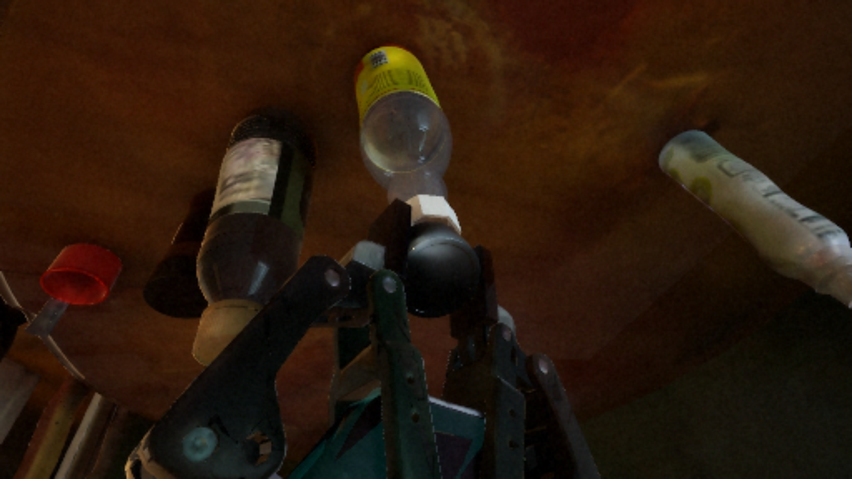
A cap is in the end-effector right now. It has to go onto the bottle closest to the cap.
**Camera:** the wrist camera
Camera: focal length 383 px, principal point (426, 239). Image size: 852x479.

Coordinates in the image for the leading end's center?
(426, 259)

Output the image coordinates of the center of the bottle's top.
(428, 239)

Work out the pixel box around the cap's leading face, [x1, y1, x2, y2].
[385, 220, 465, 295]

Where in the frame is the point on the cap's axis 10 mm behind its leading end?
(433, 270)

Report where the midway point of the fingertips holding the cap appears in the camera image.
(431, 235)

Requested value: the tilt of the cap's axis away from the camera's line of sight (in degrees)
32

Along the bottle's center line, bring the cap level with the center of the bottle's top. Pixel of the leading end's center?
(422, 242)

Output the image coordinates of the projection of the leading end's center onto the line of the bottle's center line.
(432, 256)

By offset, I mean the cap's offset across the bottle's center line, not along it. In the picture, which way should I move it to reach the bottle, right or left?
right

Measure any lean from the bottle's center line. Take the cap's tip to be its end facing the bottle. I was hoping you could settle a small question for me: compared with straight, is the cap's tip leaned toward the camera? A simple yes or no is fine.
No

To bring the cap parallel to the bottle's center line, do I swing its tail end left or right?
left

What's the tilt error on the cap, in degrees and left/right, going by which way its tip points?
10° left
